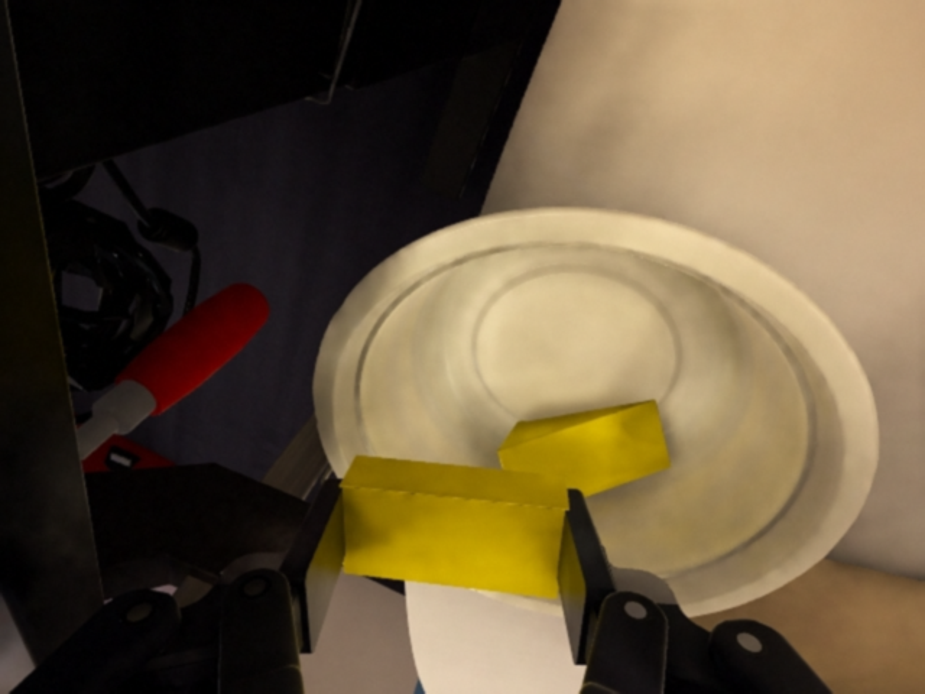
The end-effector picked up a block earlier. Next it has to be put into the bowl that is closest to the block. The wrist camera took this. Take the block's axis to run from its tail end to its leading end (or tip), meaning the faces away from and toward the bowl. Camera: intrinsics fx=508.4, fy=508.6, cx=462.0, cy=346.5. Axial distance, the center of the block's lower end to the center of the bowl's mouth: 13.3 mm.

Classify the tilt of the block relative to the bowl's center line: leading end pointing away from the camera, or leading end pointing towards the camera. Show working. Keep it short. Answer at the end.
Leading end at [456, 507]
10 mm back along its center line: [452, 531]
If it were straight, that would be at [447, 536]
The difference has a component of 5.2 px towards the camera
At about 2.2 px/mm, that's 5.2 / 2.2 = 2.4 mm
Its tail end leans asin(2.4 / 10) = 14° that way, so its leading end points away from the camera
=> away
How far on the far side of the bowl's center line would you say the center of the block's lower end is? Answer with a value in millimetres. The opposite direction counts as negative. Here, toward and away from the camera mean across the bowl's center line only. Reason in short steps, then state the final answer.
Leading end at [456, 507], bowl at [556, 470]
Gap along the axis ≈ 13.3 mm
Pushed straight in, it lands at [467, 473]
Its miss has a component of 26.1 px away from the camera
Scale that way ≈ 2.27 px/mm
Offset = 26.1 / 2.27 = 11.5 mm
=> +11.5
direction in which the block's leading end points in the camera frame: [0.11, -0.35, 0.93]
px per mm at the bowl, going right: 3.5
